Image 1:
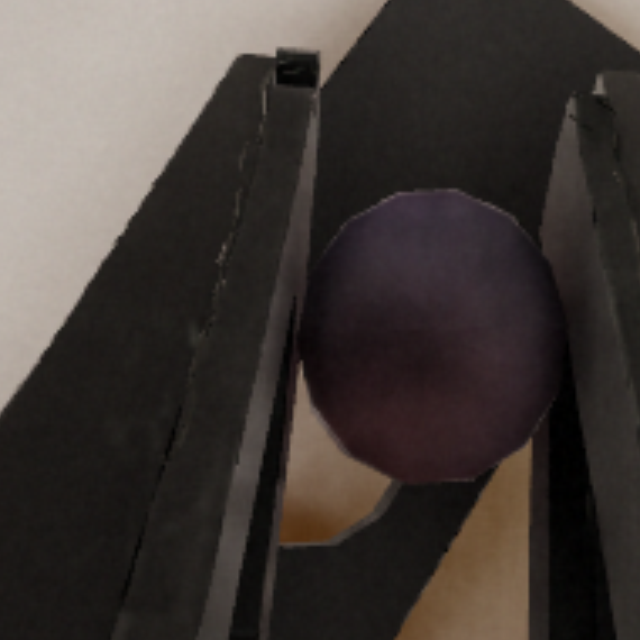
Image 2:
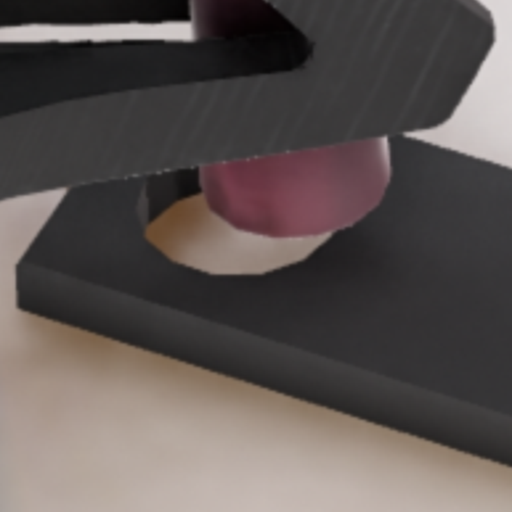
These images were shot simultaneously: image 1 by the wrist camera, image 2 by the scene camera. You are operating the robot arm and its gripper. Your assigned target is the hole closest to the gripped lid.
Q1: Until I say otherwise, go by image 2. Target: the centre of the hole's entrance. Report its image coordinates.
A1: (238, 206)

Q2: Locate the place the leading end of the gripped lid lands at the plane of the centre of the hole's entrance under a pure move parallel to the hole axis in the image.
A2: (296, 250)

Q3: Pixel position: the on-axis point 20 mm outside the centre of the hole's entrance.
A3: (237, 41)

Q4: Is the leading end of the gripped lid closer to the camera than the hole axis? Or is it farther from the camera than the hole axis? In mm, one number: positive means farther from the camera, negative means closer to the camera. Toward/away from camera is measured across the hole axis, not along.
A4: -6

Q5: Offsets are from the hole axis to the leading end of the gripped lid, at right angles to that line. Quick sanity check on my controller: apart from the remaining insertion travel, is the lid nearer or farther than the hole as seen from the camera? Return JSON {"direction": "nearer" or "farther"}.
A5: {"direction": "nearer"}

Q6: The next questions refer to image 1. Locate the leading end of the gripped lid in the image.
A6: (409, 355)

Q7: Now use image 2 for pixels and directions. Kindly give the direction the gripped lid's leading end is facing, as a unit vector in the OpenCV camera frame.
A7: [0.05, 0.81, 0.59]

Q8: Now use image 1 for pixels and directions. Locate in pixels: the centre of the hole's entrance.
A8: (309, 416)

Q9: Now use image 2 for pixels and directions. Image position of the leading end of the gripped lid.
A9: (296, 190)

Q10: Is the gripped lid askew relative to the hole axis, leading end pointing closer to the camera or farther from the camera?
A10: Closer

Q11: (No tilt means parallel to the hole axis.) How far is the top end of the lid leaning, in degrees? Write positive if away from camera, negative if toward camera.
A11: +7°

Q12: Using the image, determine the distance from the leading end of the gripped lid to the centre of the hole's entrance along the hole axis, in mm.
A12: 7

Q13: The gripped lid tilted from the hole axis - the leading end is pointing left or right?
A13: Right

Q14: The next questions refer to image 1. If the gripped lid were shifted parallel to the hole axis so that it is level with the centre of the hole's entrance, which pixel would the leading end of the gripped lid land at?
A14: (392, 362)

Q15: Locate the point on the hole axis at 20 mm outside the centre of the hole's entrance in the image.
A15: (344, 404)

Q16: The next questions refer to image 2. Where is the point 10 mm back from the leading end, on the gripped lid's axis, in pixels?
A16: (288, 97)

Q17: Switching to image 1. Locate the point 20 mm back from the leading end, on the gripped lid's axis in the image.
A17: (422, 342)
